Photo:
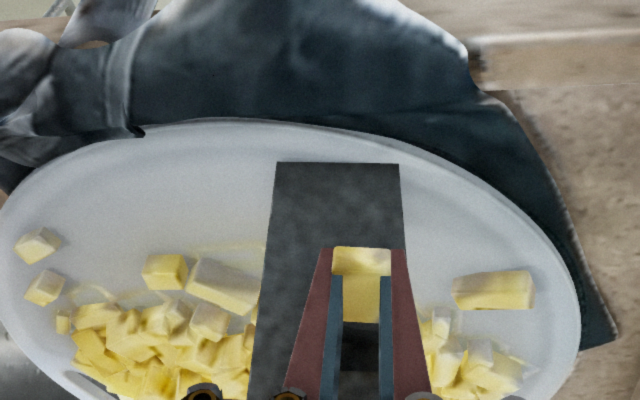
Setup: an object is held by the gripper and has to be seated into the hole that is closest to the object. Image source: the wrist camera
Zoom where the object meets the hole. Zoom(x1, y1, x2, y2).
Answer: zoom(250, 200, 450, 400)
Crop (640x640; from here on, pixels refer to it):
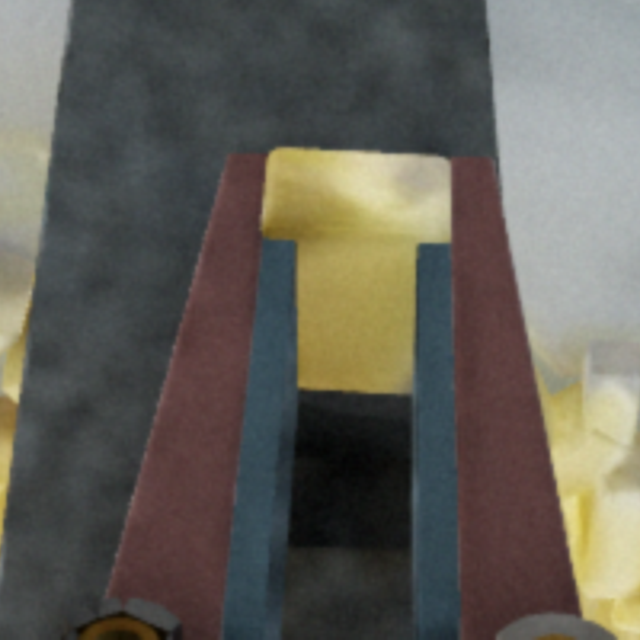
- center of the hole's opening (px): (342, 467)
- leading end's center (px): (350, 350)
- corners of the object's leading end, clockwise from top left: (264, 302), (439, 312), (441, 401), (256, 390)
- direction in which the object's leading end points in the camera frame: [-0.01, 0.86, 0.51]
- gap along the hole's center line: 6.3 mm
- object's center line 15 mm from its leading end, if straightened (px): (355, 253)
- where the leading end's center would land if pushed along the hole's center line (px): (348, 387)
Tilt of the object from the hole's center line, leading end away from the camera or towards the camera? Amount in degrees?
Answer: towards, 13.6°
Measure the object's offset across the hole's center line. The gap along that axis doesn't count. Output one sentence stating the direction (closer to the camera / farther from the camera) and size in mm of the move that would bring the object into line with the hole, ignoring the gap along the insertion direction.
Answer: Move it 9.3 mm closer to the camera.
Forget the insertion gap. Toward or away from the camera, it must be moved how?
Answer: Toward the camera
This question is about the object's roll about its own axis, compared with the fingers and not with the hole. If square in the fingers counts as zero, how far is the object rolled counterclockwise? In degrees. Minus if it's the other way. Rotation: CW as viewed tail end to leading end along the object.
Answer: 0.1
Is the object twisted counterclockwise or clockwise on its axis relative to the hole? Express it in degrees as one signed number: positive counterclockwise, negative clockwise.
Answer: -2.5
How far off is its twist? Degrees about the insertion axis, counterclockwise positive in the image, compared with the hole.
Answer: -2.5
